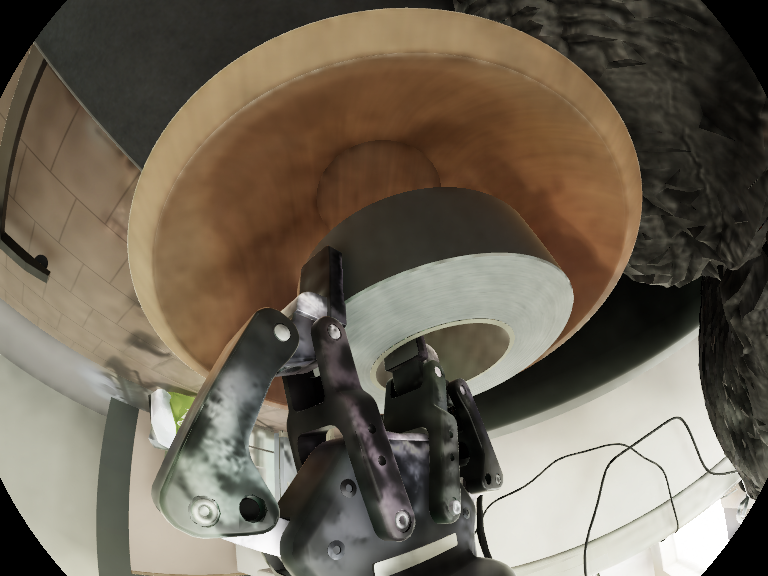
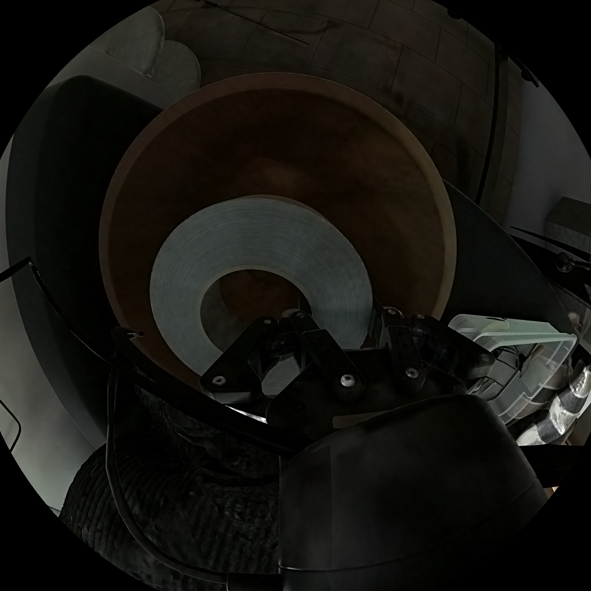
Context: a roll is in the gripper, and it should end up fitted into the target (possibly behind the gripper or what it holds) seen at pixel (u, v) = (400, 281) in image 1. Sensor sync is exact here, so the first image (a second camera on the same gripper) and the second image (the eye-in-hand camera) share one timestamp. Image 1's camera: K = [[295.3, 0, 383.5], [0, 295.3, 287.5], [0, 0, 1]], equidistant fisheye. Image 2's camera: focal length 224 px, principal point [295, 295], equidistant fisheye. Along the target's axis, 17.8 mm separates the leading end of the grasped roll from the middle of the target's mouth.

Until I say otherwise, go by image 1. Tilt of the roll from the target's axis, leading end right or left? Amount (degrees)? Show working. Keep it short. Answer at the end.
Leading end at [423, 297]
30 mm back along its center line: [436, 336]
If it were straight, that would be at [435, 337]
The difference has a component of 1.3 px right
At about 1.74 px/mm, that's 1.3 / 1.74 = 0.7 mm
Its back end leans asin(0.7 / 30) = 1° that way, so its leading end points left
So: 1° left

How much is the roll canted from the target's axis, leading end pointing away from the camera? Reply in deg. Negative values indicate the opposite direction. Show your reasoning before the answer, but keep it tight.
If it were straight, the roll would be seen about 53° from end-on
It's seen about 52° from end-on
Its back end leans 53 - 52 = 1° towards the camera, so its leading end points away from the camera
So: 1
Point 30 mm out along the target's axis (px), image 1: [408, 317]
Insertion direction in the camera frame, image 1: [-0.14, -0.75, 0.64]
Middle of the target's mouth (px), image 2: [271, 271]
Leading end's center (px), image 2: [262, 290]
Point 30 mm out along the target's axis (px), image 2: [268, 284]
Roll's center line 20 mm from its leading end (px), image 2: [260, 302]
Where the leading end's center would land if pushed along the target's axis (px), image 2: [265, 282]
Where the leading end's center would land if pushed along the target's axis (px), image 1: [417, 276]
